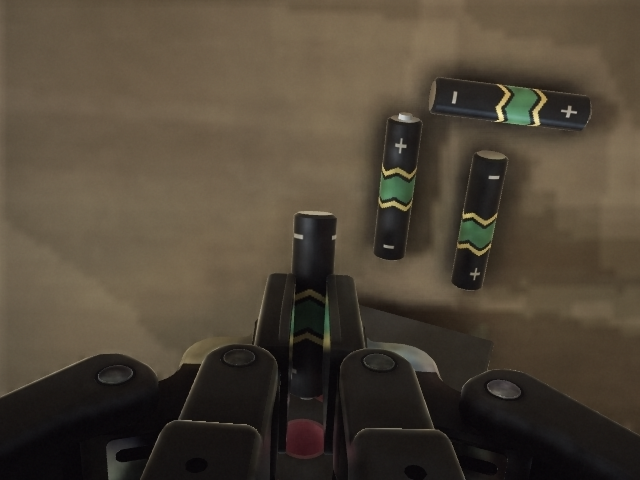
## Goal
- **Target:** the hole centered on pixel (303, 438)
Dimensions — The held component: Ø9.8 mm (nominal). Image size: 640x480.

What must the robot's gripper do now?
Swing the held component's tail end 17° toward the camera, pivoting on its leading end. Shift the held component 7 mm toward the camera. Then guide it straight in.
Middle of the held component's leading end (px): (306, 396)
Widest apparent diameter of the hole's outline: 46 px
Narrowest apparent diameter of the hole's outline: 34 px
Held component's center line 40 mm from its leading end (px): (314, 228)
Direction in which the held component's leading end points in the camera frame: [-0.05, 0.99, 0.15]
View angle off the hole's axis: 46°
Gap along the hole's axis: 6 mm
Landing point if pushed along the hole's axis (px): (304, 416)
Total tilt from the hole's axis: 17°
